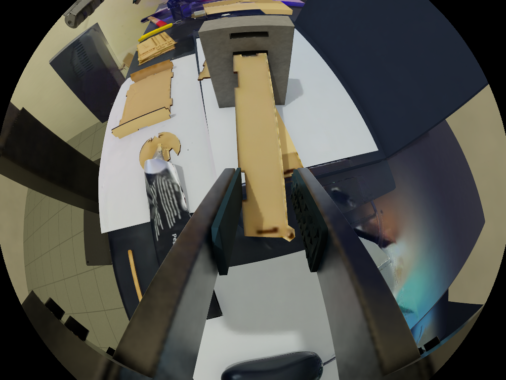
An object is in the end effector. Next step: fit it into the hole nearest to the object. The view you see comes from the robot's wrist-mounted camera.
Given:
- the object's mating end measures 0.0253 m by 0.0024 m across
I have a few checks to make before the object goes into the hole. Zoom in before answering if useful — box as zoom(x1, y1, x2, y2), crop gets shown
zoom(200, 30, 330, 160)
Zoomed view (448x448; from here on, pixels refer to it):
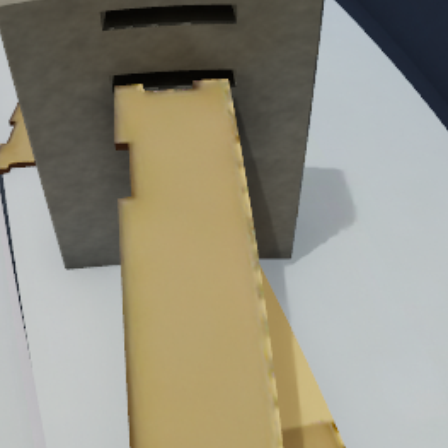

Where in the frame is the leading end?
[171, 84]

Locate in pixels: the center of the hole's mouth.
[173, 80]

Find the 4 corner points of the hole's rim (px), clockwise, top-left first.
[109, 75], [236, 69], [235, 87], [111, 93]

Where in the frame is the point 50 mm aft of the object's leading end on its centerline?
[187, 262]

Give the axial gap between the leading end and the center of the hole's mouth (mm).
1.5 mm

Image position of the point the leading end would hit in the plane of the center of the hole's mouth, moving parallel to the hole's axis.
[171, 81]

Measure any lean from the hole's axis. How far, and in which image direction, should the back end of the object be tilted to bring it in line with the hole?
2° to the left

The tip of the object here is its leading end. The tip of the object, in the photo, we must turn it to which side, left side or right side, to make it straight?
right

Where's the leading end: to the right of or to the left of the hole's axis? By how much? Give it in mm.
Left, 0.3 mm

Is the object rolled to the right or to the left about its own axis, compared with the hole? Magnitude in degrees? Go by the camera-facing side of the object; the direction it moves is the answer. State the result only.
0 degrees

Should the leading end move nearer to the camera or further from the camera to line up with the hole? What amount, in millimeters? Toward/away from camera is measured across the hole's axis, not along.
Nearer, 0.4 mm

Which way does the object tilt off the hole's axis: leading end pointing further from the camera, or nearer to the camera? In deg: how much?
Nearer, 13 degrees

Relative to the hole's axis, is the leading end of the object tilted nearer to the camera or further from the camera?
Nearer

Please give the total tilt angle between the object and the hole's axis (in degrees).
13 degrees
